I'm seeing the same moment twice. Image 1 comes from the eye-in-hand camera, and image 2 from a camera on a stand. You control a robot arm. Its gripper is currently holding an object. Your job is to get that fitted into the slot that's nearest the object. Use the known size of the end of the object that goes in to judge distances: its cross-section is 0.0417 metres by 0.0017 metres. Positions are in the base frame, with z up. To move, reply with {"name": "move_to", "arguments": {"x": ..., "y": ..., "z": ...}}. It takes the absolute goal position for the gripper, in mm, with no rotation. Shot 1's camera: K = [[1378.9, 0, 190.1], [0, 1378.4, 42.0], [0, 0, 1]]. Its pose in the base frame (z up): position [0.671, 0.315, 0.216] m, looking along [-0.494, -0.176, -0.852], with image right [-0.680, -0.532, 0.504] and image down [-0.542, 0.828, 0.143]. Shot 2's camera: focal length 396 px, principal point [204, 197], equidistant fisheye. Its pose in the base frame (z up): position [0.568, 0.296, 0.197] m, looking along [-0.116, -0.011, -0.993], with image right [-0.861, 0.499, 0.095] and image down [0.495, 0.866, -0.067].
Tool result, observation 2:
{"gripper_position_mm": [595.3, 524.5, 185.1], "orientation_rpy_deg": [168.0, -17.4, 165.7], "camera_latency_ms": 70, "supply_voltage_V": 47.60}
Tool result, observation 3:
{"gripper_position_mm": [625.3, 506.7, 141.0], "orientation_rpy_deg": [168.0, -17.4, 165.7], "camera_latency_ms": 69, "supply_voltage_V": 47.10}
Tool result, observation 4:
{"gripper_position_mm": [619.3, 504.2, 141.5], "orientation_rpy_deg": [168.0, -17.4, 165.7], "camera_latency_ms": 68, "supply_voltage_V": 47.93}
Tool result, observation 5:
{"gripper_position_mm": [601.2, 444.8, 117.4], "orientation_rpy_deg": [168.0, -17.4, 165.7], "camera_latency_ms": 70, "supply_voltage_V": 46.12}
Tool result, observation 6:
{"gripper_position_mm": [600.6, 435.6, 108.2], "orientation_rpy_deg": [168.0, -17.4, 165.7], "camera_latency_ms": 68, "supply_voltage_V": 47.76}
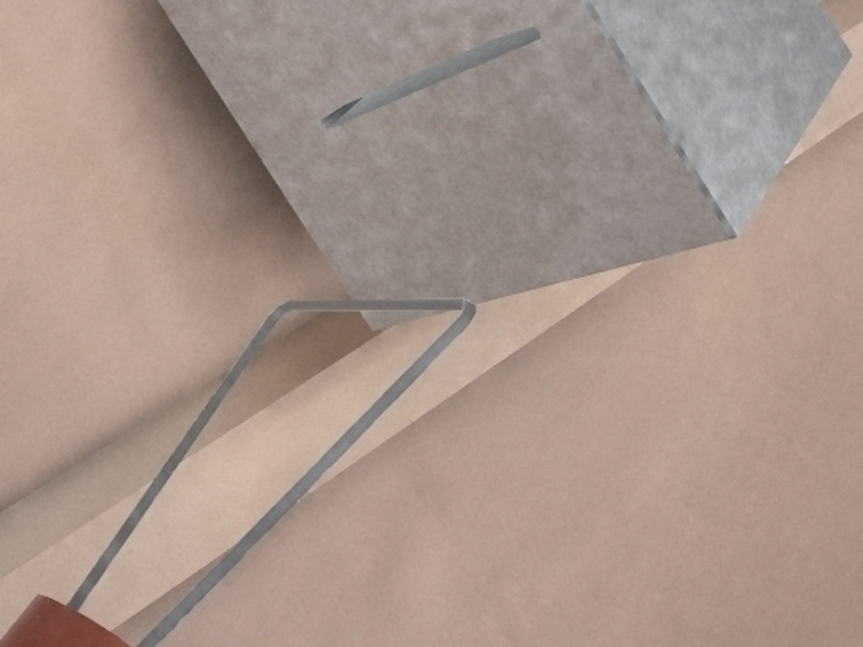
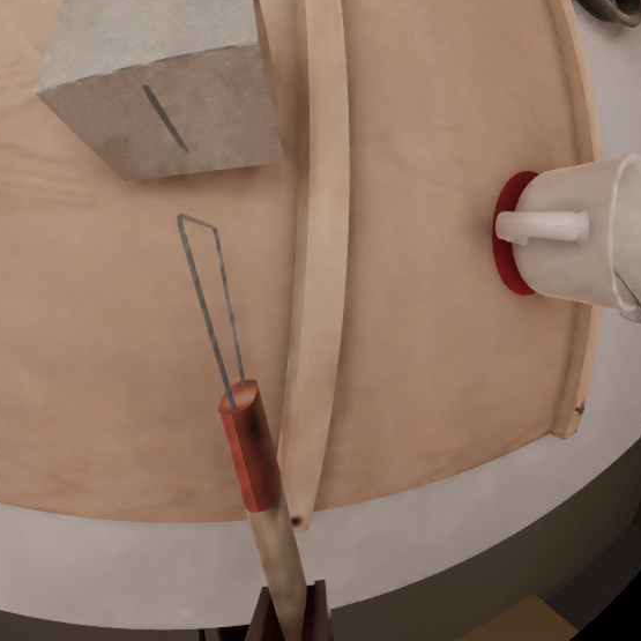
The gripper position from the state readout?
[600.6, 435.6, 108.2]

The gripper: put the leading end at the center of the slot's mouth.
{"name": "move_to", "arguments": {"x": 591.7, "y": 403.7, "z": 84.0}}
